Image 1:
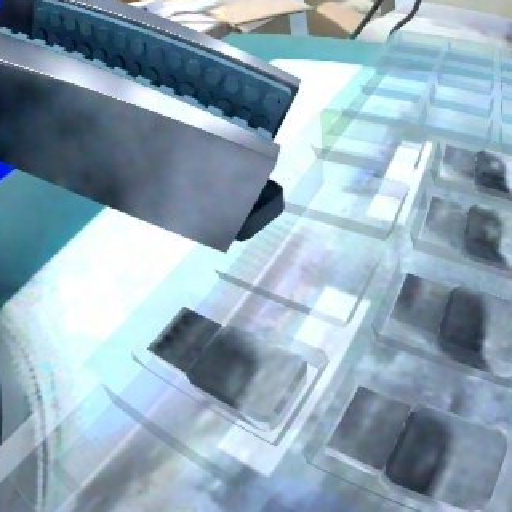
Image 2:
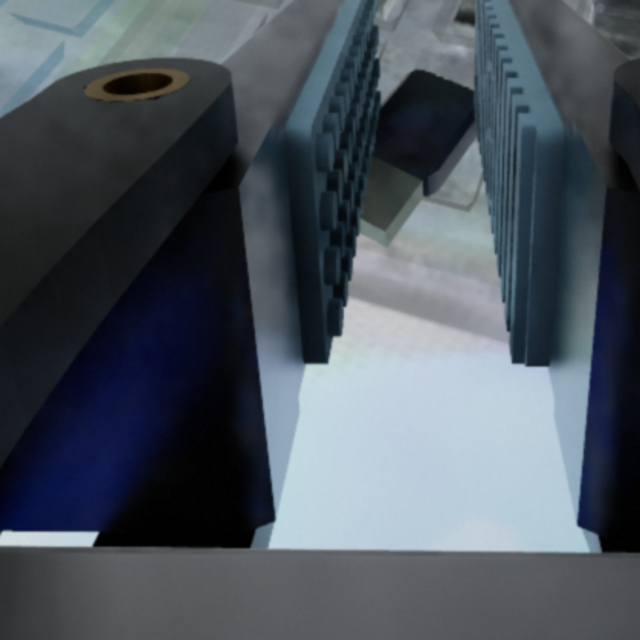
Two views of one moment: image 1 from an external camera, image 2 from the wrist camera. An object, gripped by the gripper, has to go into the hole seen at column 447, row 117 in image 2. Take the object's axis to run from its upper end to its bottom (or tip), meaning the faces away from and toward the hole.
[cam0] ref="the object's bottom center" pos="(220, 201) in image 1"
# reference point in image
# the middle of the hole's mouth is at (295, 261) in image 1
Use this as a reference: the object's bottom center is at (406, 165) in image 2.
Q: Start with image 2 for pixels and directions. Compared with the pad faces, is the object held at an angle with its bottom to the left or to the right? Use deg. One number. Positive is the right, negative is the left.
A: 1
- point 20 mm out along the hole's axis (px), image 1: (289, 188)
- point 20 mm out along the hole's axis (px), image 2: (446, 40)
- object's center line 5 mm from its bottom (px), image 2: (404, 146)
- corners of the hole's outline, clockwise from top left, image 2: (425, 43), (520, 62), (474, 207), (364, 179)
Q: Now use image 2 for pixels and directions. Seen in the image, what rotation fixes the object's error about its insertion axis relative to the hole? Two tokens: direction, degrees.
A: anticlockwise 14
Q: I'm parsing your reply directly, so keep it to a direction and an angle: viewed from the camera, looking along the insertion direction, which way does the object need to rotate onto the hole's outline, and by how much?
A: counterclockwise 14°
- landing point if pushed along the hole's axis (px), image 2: (408, 199)
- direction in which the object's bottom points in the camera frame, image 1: [0.21, 0.77, 0.61]
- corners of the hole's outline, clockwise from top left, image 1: (252, 213), (382, 254), (349, 323), (207, 265)
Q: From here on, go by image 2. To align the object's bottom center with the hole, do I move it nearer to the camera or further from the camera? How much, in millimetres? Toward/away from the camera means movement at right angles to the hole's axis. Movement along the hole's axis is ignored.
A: further, 17 mm
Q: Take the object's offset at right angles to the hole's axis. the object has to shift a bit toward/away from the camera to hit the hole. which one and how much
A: away, 17 mm
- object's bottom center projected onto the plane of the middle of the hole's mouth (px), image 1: (227, 233)
